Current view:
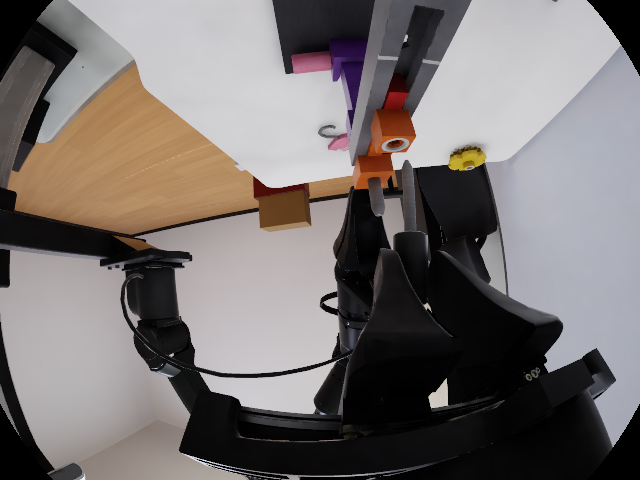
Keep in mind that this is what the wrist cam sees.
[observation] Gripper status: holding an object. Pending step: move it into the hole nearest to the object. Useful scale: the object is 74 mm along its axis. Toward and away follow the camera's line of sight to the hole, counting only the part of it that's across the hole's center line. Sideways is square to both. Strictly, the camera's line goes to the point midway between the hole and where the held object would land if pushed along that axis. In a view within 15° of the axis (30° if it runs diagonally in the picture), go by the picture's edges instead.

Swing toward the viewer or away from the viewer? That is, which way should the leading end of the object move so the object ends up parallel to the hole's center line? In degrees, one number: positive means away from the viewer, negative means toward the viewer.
-5
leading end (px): (406, 160)
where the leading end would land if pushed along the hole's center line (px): (403, 148)
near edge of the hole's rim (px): (394, 140)

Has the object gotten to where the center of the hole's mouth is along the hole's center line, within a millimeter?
no
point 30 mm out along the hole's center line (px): (407, 199)
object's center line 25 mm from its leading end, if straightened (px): (415, 204)

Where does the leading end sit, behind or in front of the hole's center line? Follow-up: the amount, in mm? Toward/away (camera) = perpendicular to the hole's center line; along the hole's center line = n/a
behind, 6.3 mm
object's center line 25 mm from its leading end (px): (409, 204)
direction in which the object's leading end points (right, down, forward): [0.05, -0.99, 0.16]

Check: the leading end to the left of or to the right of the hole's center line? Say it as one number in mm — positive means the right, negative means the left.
3.8

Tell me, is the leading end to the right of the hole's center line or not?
yes
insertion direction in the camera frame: [-0.10, -0.98, 0.14]

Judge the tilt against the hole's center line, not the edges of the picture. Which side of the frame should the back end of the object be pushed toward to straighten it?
Right

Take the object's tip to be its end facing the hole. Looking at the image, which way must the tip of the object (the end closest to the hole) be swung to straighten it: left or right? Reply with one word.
left
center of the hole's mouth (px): (395, 145)
